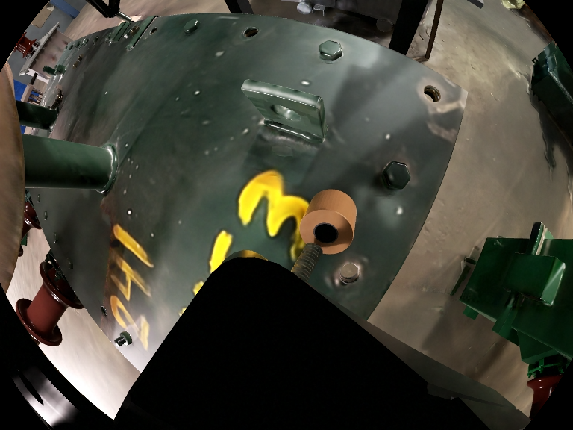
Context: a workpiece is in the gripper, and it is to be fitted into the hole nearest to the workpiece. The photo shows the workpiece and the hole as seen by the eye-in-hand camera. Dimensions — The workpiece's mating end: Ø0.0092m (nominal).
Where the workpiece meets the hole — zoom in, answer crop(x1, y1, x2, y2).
crop(270, 200, 370, 300)
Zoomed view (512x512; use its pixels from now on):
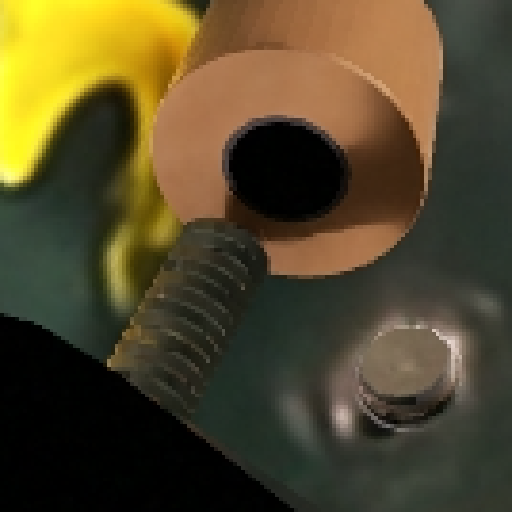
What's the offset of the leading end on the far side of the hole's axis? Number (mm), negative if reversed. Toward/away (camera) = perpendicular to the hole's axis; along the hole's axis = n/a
7.4
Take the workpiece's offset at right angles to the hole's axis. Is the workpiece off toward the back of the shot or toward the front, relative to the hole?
Toward the back
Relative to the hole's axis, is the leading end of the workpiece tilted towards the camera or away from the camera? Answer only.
towards
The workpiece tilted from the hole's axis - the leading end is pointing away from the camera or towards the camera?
towards
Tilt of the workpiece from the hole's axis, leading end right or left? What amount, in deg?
right, 7°
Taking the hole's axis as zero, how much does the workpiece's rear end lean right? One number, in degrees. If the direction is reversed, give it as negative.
-7
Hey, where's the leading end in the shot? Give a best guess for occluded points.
(229, 242)
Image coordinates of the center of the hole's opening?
(285, 170)
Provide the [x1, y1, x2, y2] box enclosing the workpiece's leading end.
[186, 212, 273, 272]
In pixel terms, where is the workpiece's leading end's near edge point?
(234, 218)
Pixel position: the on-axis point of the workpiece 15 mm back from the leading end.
(160, 370)
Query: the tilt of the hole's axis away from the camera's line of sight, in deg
38°
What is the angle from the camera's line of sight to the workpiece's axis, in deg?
61°
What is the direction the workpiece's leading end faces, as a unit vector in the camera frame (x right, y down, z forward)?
[0.47, -0.70, 0.53]
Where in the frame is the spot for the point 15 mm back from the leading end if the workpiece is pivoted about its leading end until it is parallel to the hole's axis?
(188, 351)
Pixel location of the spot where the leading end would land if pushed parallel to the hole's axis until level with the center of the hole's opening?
(238, 216)
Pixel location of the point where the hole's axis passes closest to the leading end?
(276, 196)
